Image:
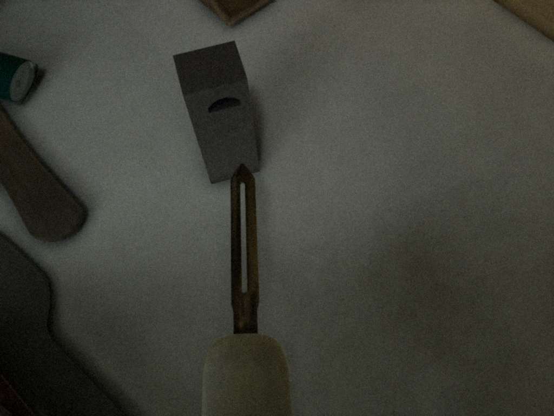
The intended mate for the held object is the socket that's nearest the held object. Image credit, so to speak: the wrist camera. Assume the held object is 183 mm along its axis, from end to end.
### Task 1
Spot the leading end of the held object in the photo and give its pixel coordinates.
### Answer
(242, 163)
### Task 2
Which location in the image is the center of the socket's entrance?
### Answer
(223, 103)
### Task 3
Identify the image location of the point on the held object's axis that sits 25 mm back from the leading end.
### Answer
(243, 219)
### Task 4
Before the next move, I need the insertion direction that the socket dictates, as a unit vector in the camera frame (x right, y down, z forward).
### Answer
[-0.28, -0.86, 0.43]
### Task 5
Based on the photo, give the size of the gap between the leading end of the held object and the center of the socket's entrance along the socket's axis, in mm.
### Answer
31
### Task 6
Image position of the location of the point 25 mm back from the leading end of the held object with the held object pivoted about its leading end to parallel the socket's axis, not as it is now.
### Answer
(258, 217)
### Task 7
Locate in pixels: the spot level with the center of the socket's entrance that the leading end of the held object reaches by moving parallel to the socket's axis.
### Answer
(224, 103)
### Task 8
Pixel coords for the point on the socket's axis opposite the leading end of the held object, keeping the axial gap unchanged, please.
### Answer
(241, 163)
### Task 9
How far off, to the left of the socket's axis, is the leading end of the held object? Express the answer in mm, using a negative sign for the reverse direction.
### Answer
0
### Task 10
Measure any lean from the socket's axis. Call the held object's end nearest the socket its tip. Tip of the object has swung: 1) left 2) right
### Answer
2
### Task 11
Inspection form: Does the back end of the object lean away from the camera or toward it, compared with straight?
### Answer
The back end leans 2° toward the camera.
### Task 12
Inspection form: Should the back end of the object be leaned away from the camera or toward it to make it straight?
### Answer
The back end should be leaned 2° away from the camera.
